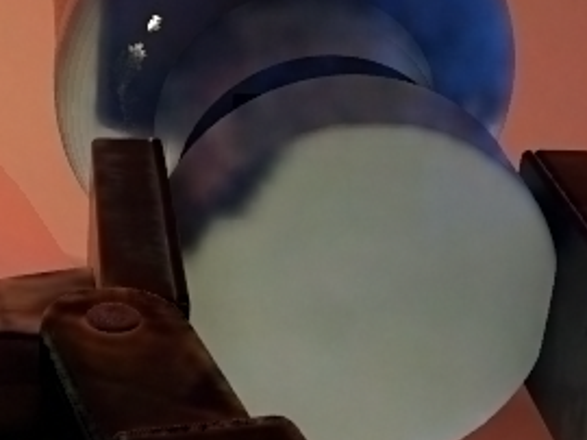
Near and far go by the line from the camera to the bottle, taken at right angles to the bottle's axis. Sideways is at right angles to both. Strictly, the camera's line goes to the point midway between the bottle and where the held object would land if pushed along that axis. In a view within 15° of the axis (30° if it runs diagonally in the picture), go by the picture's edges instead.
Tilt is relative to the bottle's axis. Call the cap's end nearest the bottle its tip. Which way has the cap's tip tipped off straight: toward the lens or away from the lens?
Away from the lens, by 4°.
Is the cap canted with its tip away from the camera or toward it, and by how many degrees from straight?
Tip away from the camera, 4°
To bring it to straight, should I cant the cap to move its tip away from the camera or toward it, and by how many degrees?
Tip toward the camera, 4°
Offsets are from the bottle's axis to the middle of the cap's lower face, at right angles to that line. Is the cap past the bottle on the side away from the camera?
Yes
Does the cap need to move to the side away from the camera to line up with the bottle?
No
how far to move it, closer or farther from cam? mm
closer, 1.9 mm
